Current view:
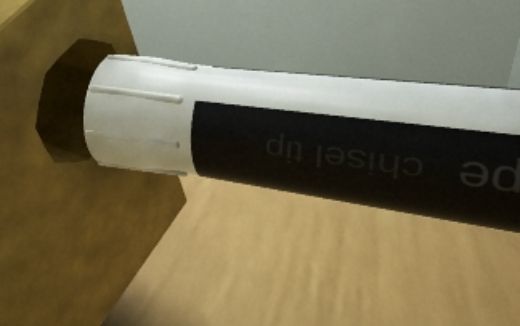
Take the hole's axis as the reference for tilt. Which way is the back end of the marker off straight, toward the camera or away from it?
Away from the camera, by 8°.

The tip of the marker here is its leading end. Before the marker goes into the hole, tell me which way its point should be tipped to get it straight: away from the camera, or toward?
Away

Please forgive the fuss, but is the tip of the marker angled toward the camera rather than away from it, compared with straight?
Yes

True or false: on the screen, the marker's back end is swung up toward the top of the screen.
True
